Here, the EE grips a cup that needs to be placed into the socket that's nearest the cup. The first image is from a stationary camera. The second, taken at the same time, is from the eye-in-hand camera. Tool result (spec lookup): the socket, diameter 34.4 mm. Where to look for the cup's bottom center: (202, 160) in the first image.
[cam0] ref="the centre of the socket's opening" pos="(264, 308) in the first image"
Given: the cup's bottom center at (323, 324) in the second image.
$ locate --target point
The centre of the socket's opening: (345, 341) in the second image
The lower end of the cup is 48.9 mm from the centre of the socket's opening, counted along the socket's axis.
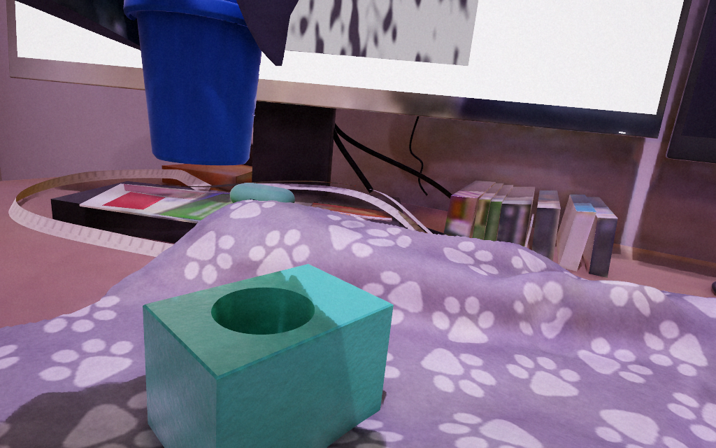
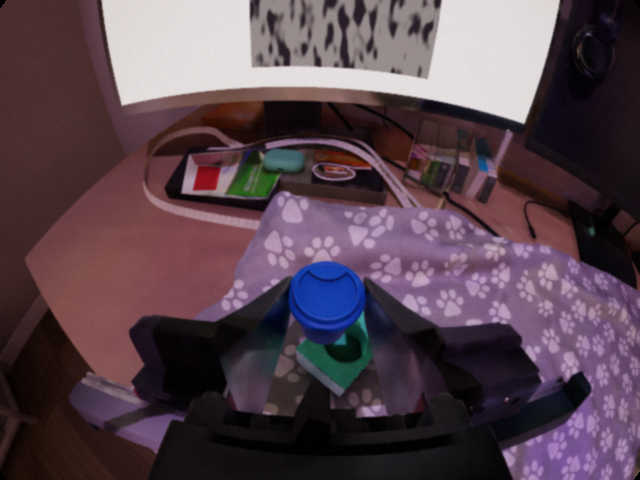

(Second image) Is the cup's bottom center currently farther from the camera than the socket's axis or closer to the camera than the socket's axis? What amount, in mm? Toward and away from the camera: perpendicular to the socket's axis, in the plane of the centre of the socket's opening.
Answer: closer, 9 mm
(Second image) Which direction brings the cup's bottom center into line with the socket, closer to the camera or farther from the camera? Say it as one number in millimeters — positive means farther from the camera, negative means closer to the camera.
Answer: 9
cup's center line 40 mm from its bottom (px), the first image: (203, 15)
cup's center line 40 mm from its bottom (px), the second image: (326, 293)
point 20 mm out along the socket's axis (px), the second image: (348, 333)
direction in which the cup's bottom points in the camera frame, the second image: [-0.03, 0.64, 0.77]
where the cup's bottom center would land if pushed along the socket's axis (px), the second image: (320, 347)
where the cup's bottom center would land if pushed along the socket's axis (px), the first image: (203, 307)
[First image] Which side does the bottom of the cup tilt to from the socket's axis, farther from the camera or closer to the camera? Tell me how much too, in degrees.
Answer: closer, 1°
